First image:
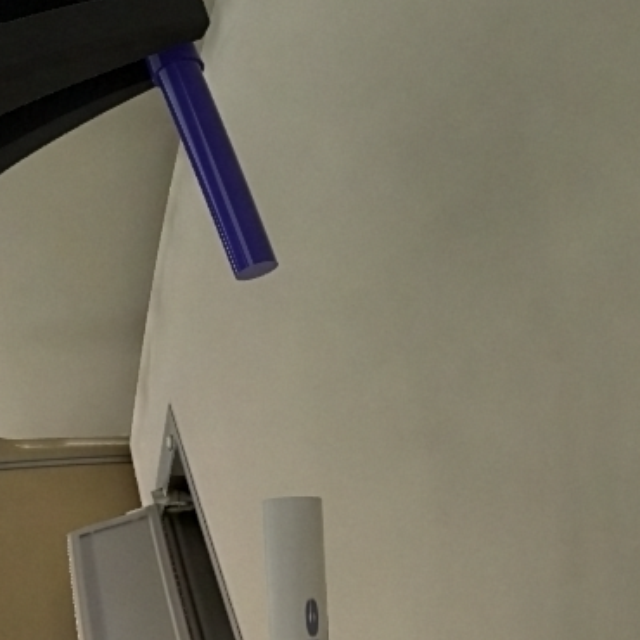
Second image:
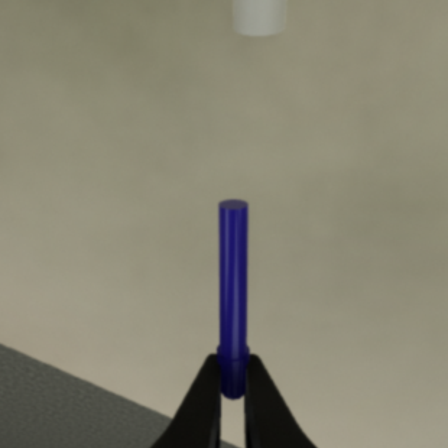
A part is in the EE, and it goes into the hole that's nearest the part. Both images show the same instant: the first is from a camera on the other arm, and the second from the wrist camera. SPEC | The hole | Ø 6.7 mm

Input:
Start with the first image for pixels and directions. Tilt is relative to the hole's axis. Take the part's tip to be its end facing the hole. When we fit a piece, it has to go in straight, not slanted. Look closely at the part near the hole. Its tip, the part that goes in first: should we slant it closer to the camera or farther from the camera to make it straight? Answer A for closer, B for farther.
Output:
A
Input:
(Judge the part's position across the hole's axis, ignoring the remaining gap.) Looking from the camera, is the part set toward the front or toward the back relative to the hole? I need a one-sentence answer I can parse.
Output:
It is set toward the front.
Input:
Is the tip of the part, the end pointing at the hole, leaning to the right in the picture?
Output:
Yes
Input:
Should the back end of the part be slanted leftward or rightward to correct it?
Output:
It should be slanted rightward.
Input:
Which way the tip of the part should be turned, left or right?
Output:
It should be turned to the left.
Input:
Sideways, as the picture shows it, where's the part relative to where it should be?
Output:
Too far left
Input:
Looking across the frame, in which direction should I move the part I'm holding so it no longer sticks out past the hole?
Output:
To the right.
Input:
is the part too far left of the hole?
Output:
yes
